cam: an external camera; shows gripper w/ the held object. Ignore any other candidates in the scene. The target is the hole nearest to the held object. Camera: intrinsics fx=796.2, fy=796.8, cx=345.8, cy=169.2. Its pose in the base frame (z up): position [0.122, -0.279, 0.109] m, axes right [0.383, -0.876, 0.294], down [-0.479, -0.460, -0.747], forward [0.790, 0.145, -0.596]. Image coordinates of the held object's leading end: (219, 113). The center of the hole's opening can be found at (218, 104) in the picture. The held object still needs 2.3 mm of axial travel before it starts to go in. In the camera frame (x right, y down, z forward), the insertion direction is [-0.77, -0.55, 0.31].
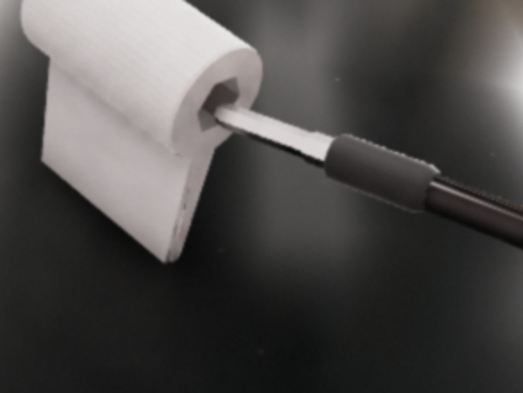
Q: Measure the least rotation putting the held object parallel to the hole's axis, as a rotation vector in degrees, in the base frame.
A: [13, -3, -6]

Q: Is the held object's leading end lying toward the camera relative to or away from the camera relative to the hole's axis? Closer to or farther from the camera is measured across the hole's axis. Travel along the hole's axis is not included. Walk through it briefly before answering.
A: Leading end at (219, 113), hole at (218, 104)
Gap along the axis ≈ 2.3 mm
Pushed straight in, it lands at (208, 105)
Its miss has a component of 7.9 px toward the camera
Scale that way ≈ 3.09 px/mm
Offset = 7.9 / 3.09 = 2.6 mm
So: toward

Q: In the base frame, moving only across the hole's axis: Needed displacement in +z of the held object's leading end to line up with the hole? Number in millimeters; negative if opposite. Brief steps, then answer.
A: Move down in the image ≈ -1.1 mm, along [-0.64, 0.14, -0.76]
Move away from the camera ≈ 2.6 mm, along [0.74, -0.16, -0.65]
z: -1.1 × -0.76 + 2.6 × -0.65 = -0.9 mm
So: -0.9

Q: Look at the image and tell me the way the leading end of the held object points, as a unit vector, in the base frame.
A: [0.11, 0.97, -0.22]

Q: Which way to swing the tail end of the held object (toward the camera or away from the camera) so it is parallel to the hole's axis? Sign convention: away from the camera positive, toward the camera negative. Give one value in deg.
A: 4

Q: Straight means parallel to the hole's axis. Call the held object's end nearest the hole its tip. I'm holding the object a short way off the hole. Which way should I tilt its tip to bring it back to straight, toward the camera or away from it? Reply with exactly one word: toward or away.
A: toward

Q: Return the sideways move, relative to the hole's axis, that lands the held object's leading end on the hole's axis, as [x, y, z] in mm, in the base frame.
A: [2.6, -0.6, -0.9]

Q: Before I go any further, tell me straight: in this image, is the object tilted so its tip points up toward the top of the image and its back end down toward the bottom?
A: No

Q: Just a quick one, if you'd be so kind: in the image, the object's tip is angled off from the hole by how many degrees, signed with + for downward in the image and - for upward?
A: +13°

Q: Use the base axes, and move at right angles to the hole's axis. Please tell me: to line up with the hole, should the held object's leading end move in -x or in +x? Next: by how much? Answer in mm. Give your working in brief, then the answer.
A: Move down in the image ≈ -1.1 mm, along [-0.64, 0.14, -0.76]
Move away from the camera ≈ 2.6 mm, along [0.74, -0.16, -0.65]
x: -1.1 × -0.64 + 2.6 × 0.74 = 2.6 mm
So: +x, 2.6 mm
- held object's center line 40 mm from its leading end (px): (458, 203)
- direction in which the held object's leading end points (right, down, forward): [-0.87, -0.33, 0.36]
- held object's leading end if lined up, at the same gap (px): (229, 112)
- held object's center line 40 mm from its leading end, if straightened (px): (428, 266)
